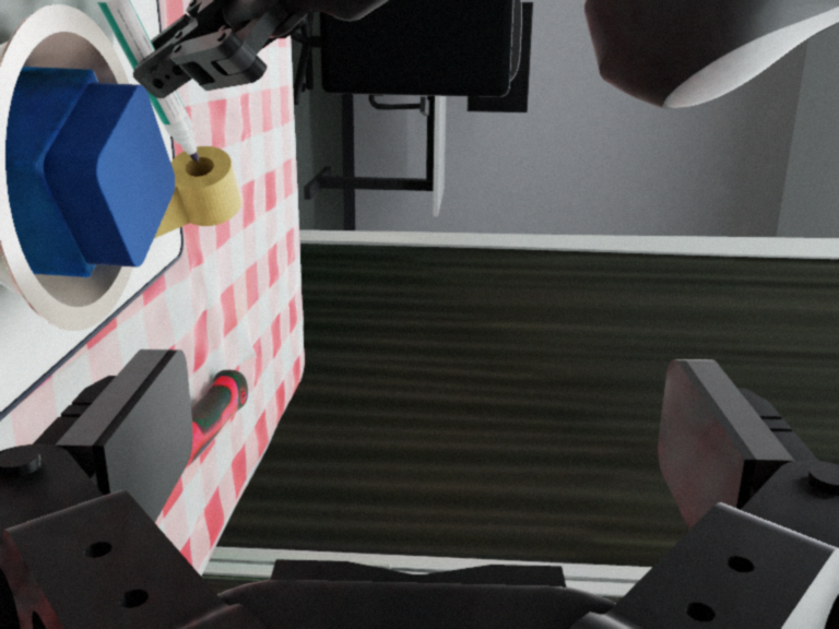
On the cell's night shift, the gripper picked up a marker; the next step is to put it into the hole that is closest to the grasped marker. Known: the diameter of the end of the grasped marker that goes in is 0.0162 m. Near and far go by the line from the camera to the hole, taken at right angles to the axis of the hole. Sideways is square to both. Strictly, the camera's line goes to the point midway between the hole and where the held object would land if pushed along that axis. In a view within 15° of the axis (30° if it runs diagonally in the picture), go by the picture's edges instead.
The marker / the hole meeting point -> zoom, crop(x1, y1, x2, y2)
crop(130, 90, 250, 210)
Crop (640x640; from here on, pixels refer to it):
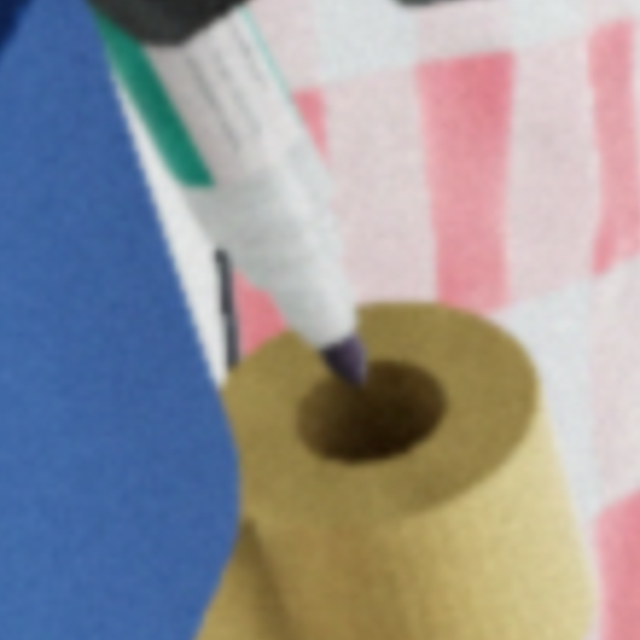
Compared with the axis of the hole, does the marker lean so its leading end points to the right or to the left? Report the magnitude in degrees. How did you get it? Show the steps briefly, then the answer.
Leading end at [359, 383]
30 mm back along its center line: [255, 185]
If it were straight, that would be at [296, 184]
The difference has a component of 39.1 px to the left
At about 8.88 px/mm, that's 39.1 / 8.88 = 4.4 mm
Its tail end leans asin(4.4 / 30) = 8° that way, so its leading end points to the right
=> right, 8 degrees
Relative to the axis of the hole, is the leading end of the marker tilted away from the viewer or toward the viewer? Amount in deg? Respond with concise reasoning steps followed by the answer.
Leading end at [359, 383]
30 mm back along its center line: [255, 185]
If it were straight, that would be at [296, 184]
The difference has a component of 13.0 px away from the viewer
At about 5.41 px/mm, that's 13.0 / 5.41 = 2.4 mm
Its tail end leans asin(2.4 / 30) = 5° that way, so its leading end points toward the viewer
=> toward, 5 degrees
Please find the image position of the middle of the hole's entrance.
[370, 411]
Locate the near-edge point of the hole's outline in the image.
[385, 459]
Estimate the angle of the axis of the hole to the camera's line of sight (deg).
50 degrees
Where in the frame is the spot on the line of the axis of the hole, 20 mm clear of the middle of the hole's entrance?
[329, 283]
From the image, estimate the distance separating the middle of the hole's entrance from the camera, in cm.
55.8 cm
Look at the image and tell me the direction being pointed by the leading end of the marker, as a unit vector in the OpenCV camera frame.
[0.20, 0.62, 0.76]
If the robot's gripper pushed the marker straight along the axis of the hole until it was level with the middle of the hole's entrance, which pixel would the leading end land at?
[369, 413]
